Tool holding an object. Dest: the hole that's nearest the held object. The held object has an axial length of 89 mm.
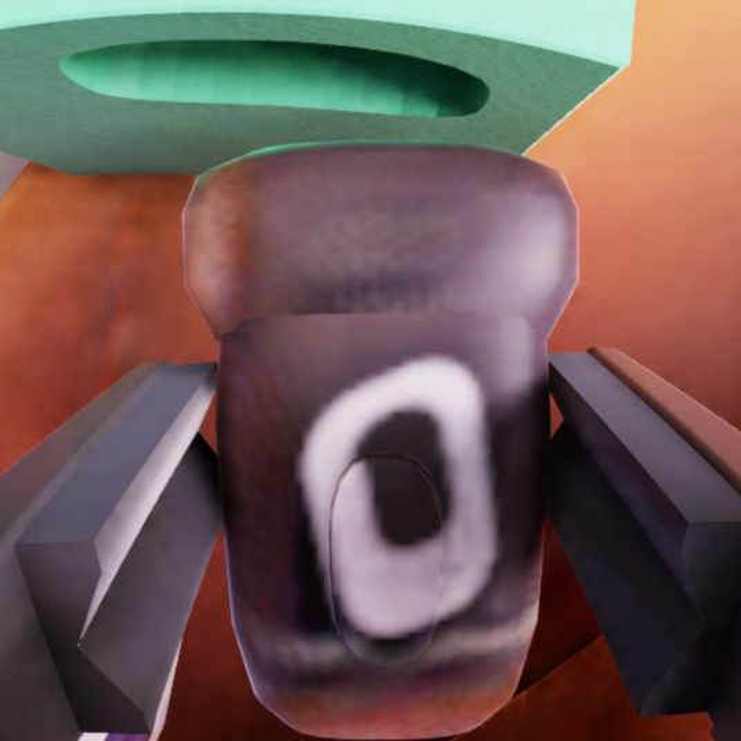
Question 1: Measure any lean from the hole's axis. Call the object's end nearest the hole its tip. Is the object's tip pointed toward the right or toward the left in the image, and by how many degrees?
Toward the left, 8°
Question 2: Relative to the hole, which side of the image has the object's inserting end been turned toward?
Left
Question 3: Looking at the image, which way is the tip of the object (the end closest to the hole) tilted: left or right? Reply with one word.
left
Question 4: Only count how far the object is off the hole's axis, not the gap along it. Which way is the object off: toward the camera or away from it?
Away from the camera, 3.3 mm.
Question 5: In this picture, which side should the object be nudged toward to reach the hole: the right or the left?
It should be nudged toward the left.
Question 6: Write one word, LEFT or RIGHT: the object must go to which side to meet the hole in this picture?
LEFT
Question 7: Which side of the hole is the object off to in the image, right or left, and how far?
Right, 16.2 mm
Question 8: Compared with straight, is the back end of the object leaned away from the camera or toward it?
Toward the camera
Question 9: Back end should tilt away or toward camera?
away
